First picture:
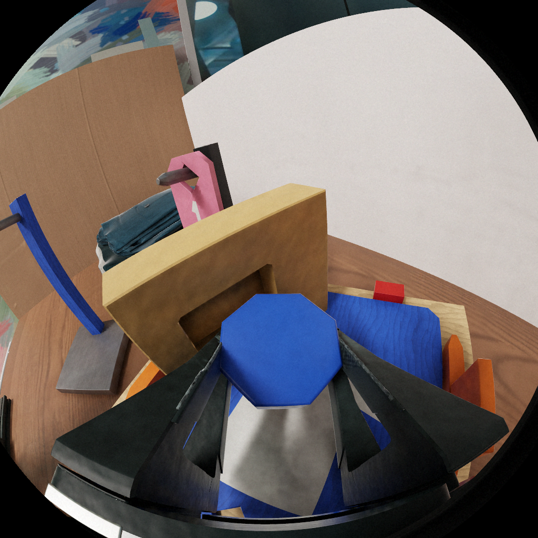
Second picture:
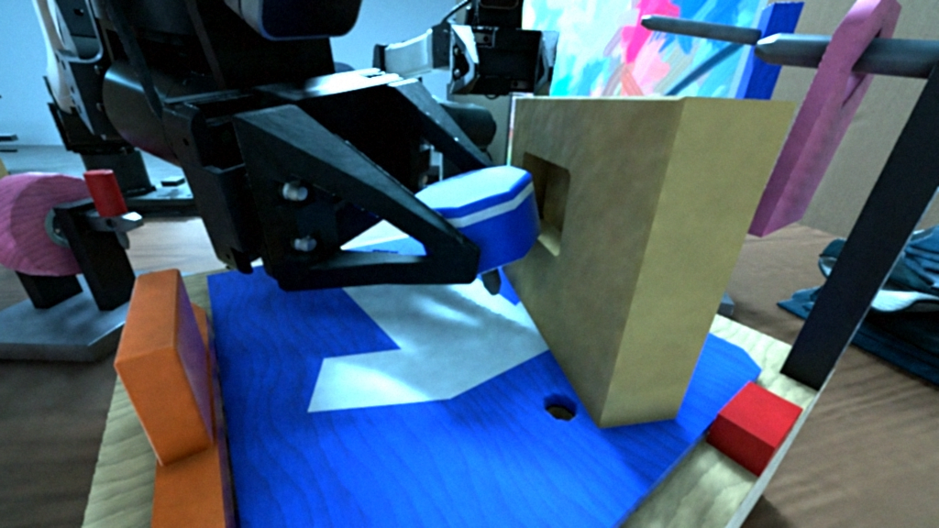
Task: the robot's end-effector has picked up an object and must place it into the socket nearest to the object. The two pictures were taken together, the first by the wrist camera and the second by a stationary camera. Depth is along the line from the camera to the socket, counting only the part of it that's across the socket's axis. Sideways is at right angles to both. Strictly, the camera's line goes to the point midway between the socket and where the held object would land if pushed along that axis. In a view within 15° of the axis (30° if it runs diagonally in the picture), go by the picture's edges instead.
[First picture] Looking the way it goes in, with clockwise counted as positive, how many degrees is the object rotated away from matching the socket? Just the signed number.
-2
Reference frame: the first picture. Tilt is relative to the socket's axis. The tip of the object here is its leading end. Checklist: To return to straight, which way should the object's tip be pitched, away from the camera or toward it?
The tip should be pitched 18° away from the camera.
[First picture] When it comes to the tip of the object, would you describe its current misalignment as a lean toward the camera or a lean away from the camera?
Toward
